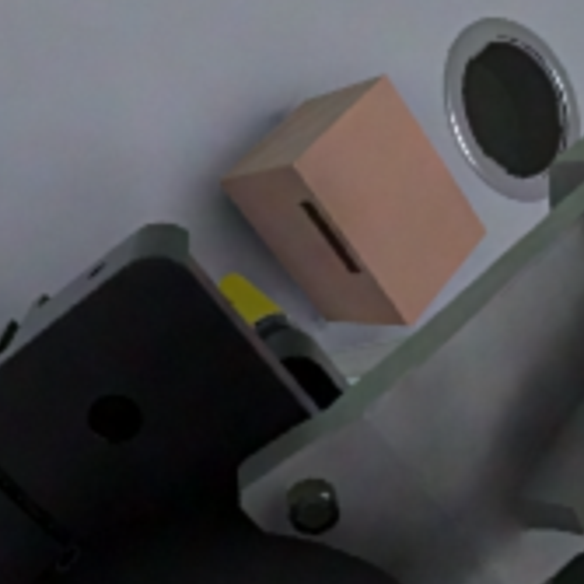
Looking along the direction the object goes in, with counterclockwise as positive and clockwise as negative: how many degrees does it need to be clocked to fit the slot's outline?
-26.6°
